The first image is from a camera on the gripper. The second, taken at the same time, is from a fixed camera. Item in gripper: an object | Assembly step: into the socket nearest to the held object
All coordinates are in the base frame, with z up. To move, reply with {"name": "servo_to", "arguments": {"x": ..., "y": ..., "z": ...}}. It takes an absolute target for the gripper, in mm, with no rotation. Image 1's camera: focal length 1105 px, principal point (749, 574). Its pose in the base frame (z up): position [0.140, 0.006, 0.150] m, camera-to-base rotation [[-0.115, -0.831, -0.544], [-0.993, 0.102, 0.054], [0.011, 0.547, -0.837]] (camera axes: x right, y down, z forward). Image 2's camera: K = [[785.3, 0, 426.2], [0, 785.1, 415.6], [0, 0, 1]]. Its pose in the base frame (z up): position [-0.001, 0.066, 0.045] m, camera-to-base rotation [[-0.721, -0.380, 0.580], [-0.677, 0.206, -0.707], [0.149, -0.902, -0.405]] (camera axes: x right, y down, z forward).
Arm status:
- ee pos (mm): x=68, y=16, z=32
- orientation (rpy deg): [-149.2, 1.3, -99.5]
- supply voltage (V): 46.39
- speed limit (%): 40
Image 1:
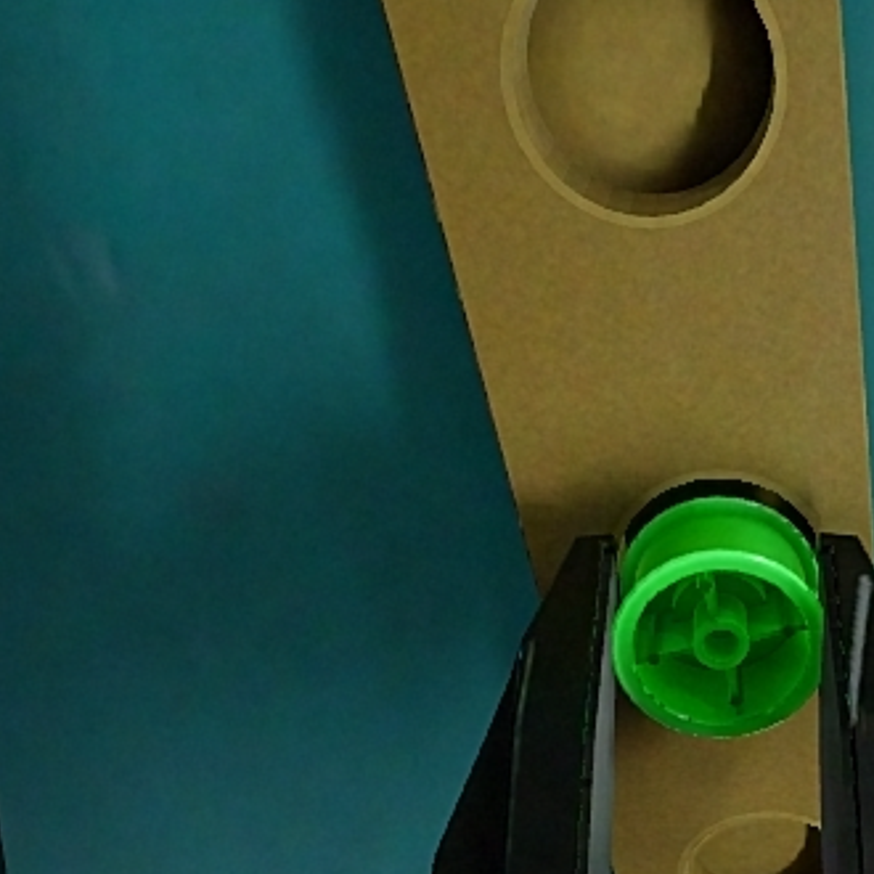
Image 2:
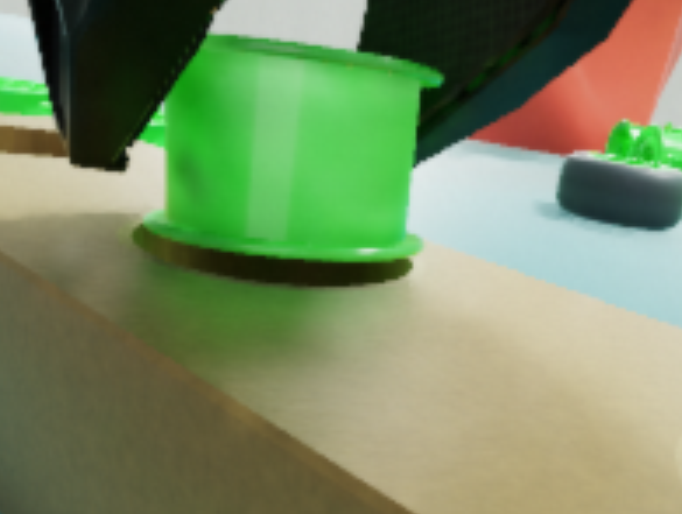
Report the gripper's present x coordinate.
68
